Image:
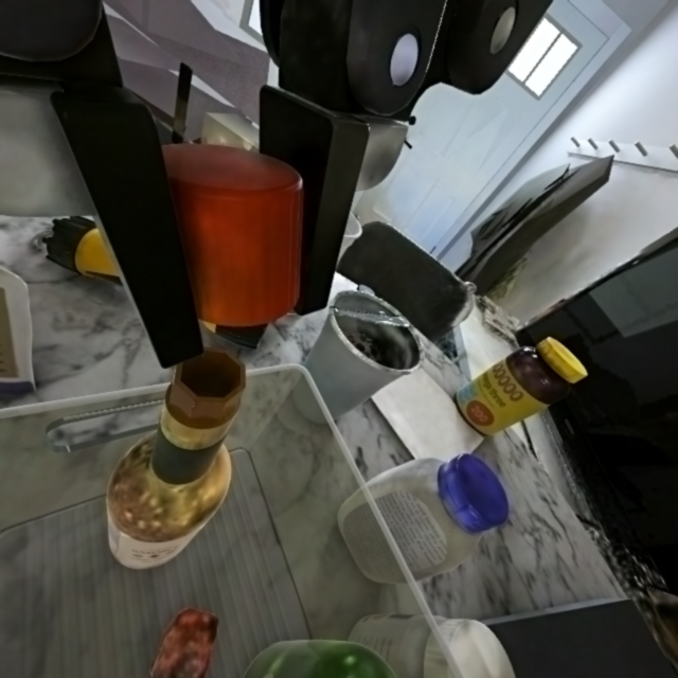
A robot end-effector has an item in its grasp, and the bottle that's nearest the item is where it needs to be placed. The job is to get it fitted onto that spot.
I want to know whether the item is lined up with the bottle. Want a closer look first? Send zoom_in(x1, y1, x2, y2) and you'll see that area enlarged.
zoom_in(70, 120, 410, 460)
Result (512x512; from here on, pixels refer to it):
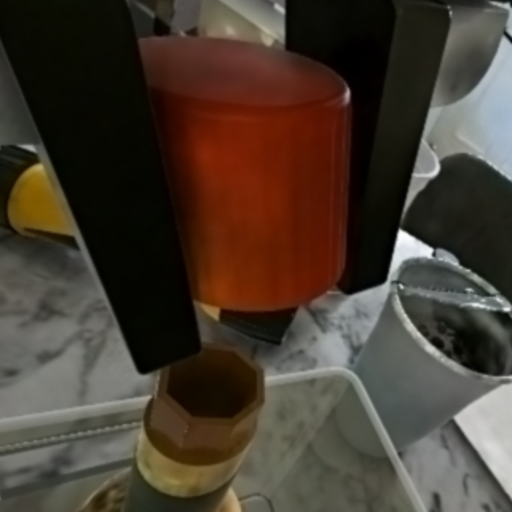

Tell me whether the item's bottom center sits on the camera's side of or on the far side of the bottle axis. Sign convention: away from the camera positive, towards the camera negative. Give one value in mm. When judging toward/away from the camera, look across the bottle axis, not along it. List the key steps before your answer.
Bottom at (255, 253), bottle at (214, 381)
Gap along the axis ≈ 32.1 mm
Pushed straight on, it lands at (208, 387)
Its miss has a component of 7.2 px towards the camera
Scale that way ≈ 4.74 px/mm
Offset = 7.2 / 4.74 = 1.5 mm
=> -1.5

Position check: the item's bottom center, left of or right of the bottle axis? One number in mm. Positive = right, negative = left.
-0.6

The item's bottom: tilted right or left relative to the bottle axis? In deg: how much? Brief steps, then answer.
Bottom at (255, 253)
20 mm back along its center line: (246, 86)
If it were straight, that would be at (305, 108)
The difference has a component of 63.9 px left
At about 11.11 px/mm, that's 63.9 / 11.11 = 5.8 mm
Its back end leans asin(5.8 / 20) = 17° that way, so its bottom points right
=> right, 17 deg

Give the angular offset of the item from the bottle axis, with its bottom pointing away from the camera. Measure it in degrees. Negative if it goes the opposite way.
-1

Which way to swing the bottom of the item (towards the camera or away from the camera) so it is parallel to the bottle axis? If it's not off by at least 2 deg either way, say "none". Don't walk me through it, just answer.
none
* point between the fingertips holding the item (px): (247, 281)
